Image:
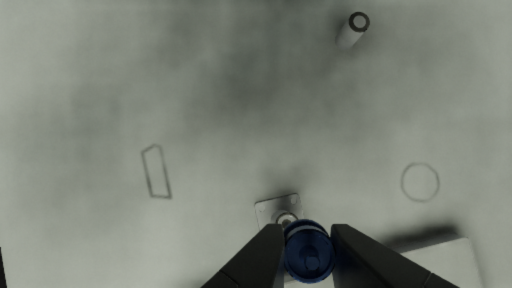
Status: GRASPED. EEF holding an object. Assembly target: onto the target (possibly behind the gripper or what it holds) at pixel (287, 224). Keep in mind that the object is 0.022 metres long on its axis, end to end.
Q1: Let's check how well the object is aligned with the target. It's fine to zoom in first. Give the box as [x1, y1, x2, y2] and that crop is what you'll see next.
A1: [230, 178, 340, 288]
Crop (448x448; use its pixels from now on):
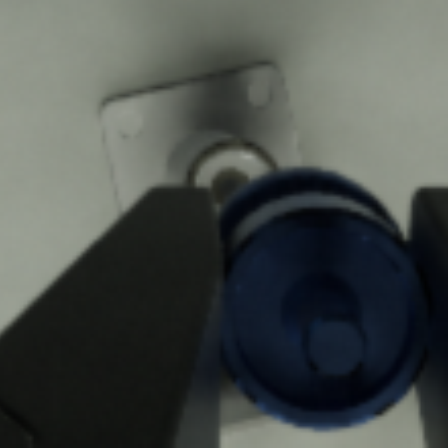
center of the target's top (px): [235, 191]
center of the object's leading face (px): [302, 271]
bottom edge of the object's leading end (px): [303, 377]
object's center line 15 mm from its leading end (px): [323, 318]
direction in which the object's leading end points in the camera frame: [0.04, 0.06, 1.00]

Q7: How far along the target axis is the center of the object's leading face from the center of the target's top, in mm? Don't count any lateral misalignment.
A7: Unclear from nearly end-on: about 13 to 28 mm. A side view would help.
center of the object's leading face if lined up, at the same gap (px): [283, 220]
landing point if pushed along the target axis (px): [251, 233]
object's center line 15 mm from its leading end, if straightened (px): [351, 307]

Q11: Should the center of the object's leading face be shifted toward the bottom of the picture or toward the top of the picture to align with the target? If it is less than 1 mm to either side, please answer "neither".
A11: up

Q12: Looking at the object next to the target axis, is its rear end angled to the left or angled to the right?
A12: left

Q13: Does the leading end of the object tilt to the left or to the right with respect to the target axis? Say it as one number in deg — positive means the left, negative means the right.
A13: -6

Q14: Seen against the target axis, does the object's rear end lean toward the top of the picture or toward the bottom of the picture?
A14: down

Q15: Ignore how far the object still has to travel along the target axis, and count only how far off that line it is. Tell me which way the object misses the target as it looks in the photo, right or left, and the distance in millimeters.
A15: Right, 1.3 millimeters

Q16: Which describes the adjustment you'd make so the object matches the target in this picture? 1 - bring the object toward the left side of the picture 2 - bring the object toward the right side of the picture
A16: 1
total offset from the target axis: 3.7 mm
